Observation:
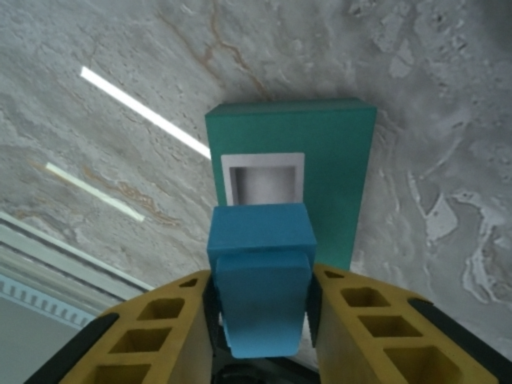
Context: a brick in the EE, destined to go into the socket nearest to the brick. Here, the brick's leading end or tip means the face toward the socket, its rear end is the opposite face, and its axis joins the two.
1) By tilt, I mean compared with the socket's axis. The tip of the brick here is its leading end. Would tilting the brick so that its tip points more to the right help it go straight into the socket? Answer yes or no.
yes

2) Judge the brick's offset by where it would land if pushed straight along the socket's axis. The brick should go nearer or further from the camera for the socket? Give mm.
Further, 5.2 mm.

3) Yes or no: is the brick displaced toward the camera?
Yes

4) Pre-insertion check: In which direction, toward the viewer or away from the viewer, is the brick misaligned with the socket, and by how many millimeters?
Toward the viewer, 5.2 mm

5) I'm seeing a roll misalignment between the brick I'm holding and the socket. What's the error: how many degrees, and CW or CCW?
2° CW

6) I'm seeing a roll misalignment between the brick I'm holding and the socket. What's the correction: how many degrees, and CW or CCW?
2° CCW

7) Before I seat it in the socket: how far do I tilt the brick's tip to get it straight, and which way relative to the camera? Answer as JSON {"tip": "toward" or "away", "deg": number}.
{"tip": "away", "deg": 7}
